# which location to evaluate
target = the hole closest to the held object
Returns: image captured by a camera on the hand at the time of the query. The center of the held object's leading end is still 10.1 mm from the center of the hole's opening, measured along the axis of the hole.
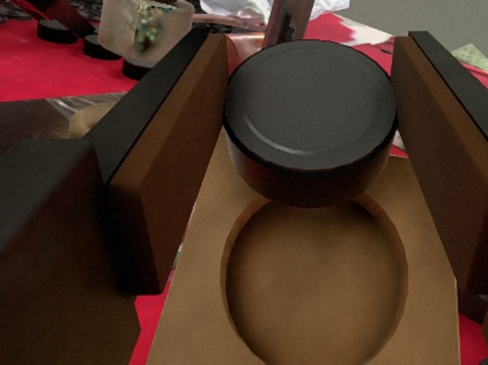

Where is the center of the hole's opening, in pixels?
(314, 265)

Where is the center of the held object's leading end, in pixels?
(309, 138)

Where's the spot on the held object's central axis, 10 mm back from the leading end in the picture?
(310, 109)

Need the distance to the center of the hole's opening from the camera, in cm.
9.1 cm

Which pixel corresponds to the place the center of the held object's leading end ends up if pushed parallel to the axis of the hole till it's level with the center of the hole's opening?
(308, 157)

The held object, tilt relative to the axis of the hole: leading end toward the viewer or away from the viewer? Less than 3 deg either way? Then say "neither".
Toward

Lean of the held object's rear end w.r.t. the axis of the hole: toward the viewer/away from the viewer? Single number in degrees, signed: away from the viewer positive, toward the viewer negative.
8

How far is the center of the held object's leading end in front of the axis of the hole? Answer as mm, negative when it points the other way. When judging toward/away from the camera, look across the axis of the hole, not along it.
-23.6

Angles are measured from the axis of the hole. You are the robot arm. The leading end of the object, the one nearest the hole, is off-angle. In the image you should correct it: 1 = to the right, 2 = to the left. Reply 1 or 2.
2

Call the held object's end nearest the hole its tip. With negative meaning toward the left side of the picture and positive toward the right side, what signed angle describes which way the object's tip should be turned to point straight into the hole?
-2°
